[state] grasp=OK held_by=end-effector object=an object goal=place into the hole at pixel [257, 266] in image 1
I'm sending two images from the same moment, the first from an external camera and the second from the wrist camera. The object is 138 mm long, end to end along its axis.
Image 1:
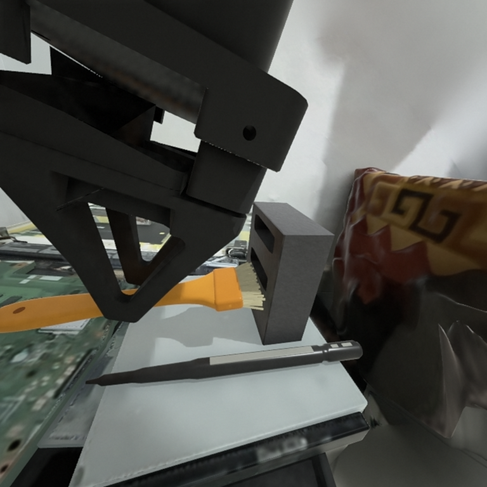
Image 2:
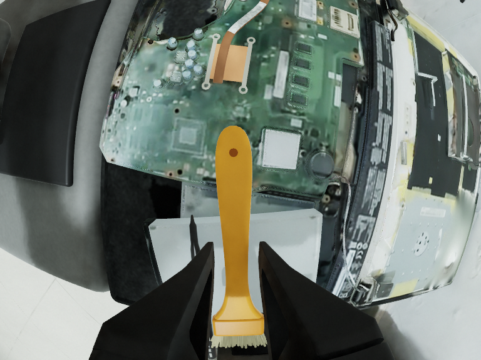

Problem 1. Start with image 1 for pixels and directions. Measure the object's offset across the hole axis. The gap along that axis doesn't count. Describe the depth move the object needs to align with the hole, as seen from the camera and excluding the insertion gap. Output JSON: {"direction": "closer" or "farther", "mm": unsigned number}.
{"direction": "farther", "mm": 10}
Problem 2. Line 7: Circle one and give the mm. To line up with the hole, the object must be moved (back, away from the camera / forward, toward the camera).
Back, away from the camera, 10 mm
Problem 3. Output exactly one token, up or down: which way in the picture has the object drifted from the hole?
down
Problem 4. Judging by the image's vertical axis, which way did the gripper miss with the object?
Down
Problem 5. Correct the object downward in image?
No
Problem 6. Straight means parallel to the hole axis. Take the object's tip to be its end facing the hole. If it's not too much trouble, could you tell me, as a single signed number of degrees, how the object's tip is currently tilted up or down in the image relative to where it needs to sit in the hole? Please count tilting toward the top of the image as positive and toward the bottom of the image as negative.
+5°
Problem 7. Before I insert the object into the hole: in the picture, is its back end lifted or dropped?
Dropped
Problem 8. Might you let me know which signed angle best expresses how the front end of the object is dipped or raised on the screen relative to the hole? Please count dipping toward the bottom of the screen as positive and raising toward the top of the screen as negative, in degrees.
-5°
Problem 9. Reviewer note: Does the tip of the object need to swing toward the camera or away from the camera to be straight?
The tip needs to swing 6° away from the camera.
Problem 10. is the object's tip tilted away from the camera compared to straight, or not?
no
